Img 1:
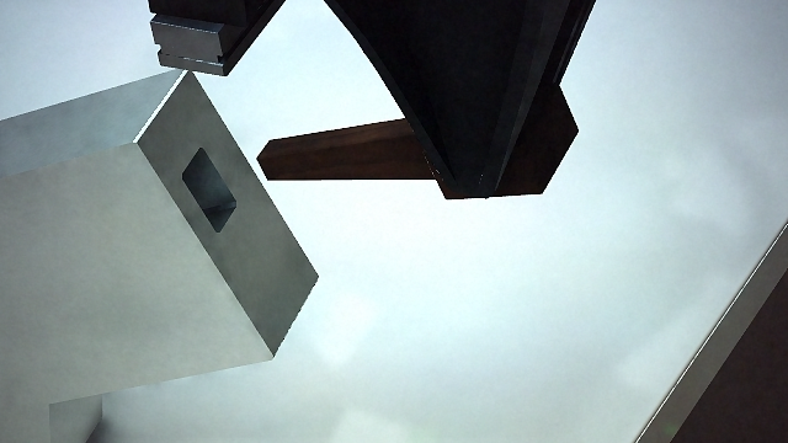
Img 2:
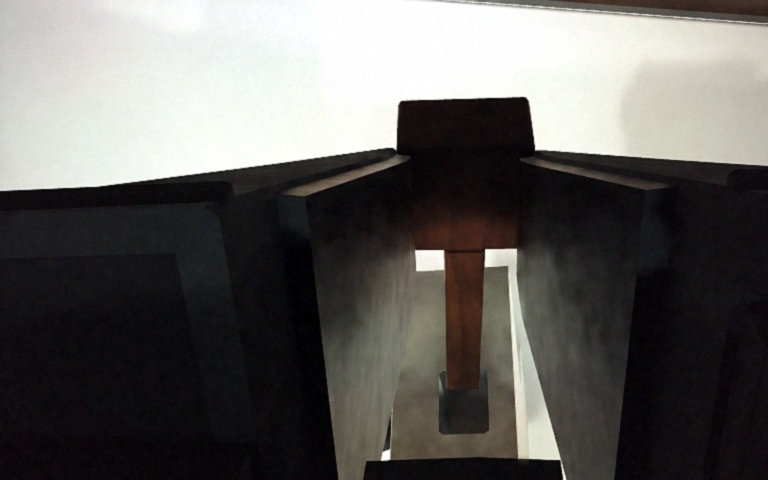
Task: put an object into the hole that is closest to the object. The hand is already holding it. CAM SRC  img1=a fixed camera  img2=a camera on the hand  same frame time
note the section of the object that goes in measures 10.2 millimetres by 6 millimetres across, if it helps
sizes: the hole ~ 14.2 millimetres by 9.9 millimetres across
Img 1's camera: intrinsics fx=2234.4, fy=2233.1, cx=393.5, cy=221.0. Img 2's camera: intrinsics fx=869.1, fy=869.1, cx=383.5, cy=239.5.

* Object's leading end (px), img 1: (267, 160)
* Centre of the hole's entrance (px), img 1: (209, 190)
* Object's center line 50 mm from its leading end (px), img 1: (501, 141)
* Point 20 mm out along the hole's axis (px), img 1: (295, 168)
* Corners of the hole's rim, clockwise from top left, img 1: (201, 145), (238, 203), (218, 235), (180, 176)
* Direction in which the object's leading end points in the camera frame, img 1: [-0.83, 0.05, 0.56]
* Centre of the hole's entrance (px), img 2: (463, 401)
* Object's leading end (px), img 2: (462, 378)
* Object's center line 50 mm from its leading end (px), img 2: (463, 176)
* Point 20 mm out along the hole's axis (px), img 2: (452, 350)
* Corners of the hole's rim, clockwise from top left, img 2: (439, 371), (487, 369), (489, 433), (438, 434)
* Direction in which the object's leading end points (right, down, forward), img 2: [0.06, 0.69, 0.72]
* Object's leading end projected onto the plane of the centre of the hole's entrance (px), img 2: (470, 418)
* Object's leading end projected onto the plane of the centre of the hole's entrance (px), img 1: (196, 178)
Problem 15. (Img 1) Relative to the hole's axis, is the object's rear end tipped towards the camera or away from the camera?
Towards
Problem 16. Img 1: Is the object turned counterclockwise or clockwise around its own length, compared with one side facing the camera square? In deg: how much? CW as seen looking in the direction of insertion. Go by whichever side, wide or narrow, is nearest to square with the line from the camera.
Counterclockwise, 35°
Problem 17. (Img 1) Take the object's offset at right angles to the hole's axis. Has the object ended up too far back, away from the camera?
No
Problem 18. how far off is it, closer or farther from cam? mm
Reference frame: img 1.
closer, 3.1 mm
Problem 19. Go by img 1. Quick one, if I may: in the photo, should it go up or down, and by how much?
Down, 2.7 mm
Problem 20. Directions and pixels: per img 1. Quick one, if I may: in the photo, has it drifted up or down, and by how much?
Up, 2.7 mm
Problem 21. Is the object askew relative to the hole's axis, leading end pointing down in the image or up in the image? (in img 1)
Up
